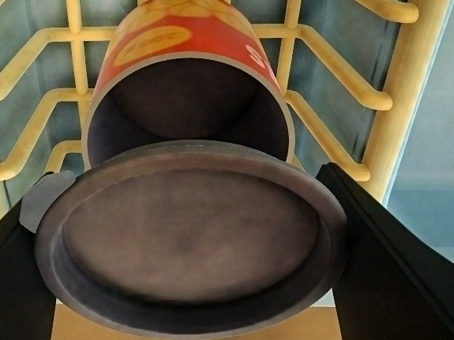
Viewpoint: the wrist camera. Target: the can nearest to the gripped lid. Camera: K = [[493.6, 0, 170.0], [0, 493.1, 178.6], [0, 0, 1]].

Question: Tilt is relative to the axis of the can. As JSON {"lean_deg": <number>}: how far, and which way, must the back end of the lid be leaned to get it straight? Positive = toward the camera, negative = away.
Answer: {"lean_deg": 8.5}
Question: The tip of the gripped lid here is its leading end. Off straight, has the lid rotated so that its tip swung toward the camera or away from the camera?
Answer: Toward the camera
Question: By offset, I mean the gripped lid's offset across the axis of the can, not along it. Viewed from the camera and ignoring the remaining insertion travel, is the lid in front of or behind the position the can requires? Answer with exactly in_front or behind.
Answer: in_front
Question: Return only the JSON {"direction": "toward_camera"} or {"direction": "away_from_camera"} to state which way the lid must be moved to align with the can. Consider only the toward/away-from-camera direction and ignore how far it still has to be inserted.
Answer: {"direction": "away_from_camera"}
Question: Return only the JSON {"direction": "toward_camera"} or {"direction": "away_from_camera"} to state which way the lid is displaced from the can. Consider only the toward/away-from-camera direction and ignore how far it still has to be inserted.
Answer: {"direction": "toward_camera"}
